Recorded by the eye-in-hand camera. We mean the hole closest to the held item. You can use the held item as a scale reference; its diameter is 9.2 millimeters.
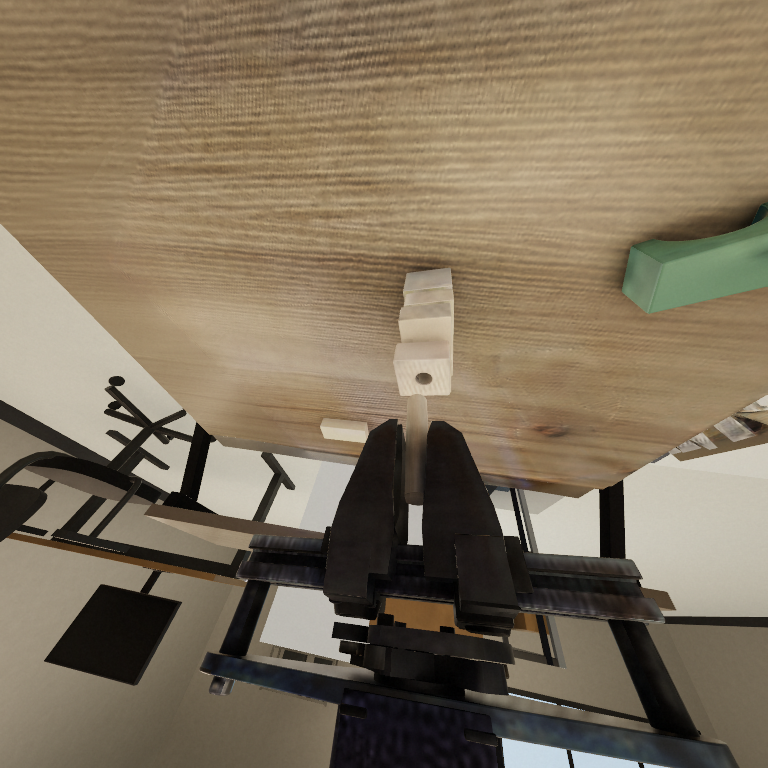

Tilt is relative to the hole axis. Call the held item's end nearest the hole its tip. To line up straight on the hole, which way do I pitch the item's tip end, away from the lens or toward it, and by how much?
Toward the lens, 7°
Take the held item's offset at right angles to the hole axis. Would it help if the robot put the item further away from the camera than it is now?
Yes
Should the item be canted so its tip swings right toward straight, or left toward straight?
Right
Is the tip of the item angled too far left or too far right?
Too far left
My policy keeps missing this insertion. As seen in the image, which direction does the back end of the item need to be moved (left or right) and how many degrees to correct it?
Left, 3 degrees
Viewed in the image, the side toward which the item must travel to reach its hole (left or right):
Right
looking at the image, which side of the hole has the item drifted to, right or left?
left
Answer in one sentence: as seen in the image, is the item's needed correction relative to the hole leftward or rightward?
Its needed correction is rightward.
